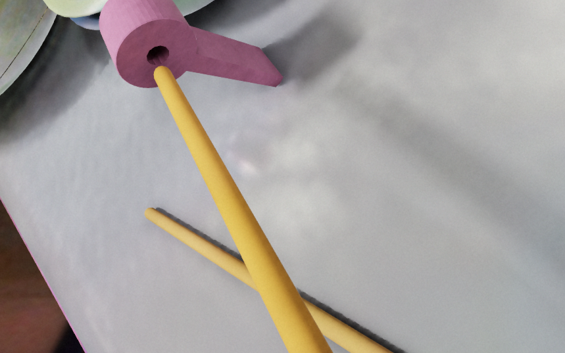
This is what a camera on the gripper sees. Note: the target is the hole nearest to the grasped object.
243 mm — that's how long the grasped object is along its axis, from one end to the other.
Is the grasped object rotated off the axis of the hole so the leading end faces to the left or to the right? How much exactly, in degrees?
0 degrees
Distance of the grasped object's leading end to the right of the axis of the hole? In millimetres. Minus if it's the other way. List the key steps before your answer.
Leading end at [160, 71], hole at [158, 55]
Gap along the axis ≈ 8.4 mm
Pushed straight in, it lands at [153, 58]
Its miss has a component of 5.2 px to the left
Scale that way ≈ 2.64 px/mm
Offset = 5.2 / 2.64 = 2.0 mm
Answer: -2.0
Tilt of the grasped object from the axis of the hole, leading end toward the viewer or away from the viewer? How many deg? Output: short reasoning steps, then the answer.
If it were straight, the grasped object would be seen about 43° from end-on
It's seen about 34° from end-on
Its rear end leans 43 - 34 = 9° toward the viewer, so its leading end points away from the viewer
Answer: 9 degrees away
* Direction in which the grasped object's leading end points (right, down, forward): [-0.38, -0.55, 0.74]
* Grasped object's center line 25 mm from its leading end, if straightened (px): [185, 117]
